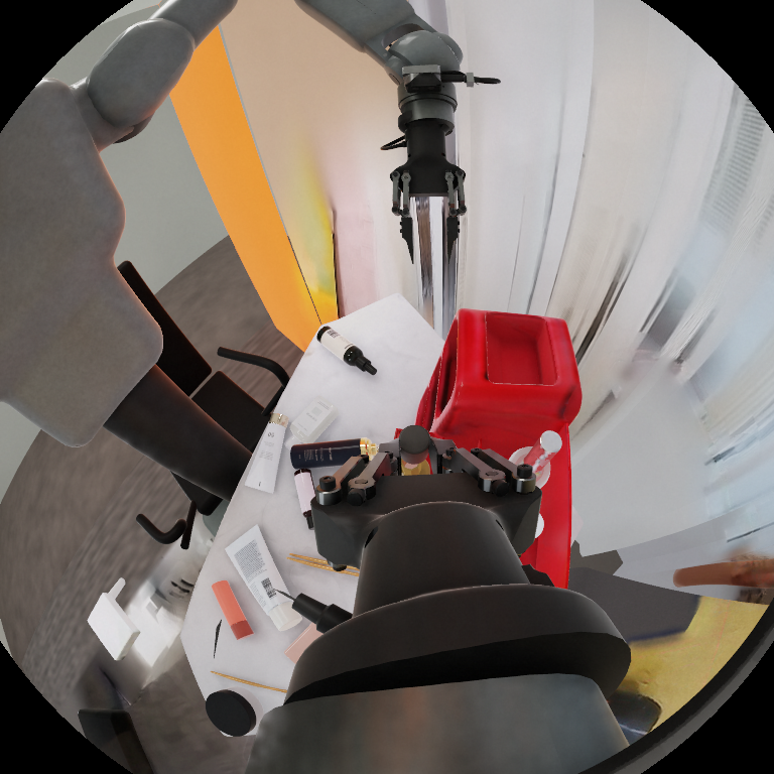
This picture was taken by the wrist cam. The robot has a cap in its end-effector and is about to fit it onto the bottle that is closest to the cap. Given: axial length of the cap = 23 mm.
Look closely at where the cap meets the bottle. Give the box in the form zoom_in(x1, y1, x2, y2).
zoom_in(360, 410, 470, 520)
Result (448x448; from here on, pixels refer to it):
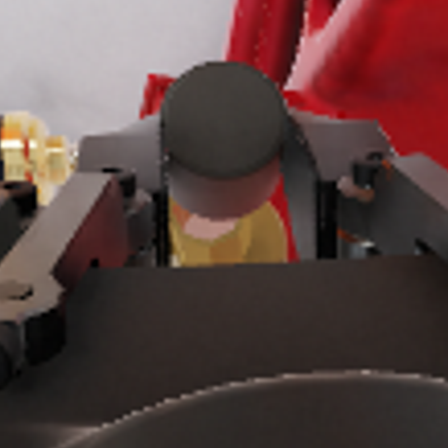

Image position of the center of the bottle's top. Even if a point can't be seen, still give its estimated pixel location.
(207, 208)

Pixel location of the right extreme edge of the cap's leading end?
(280, 157)

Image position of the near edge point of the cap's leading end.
(229, 222)

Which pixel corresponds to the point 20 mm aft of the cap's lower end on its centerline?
(223, 123)

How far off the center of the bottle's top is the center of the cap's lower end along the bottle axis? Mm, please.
Can't tell exactly at this size: about 28 to 56 mm. A closer look would settle it.

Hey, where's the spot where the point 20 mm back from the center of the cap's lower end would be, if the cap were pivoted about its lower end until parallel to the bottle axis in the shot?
(214, 122)

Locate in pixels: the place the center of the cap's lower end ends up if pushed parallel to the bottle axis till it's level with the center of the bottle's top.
(229, 229)

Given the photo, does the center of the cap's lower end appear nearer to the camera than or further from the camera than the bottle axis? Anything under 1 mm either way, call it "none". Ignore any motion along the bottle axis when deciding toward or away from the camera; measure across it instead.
nearer

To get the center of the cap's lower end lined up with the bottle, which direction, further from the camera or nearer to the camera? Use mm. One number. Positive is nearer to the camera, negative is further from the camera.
-5.4

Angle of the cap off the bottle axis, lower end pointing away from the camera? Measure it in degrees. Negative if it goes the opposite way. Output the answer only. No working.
2

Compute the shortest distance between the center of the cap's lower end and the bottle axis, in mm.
6.6 mm
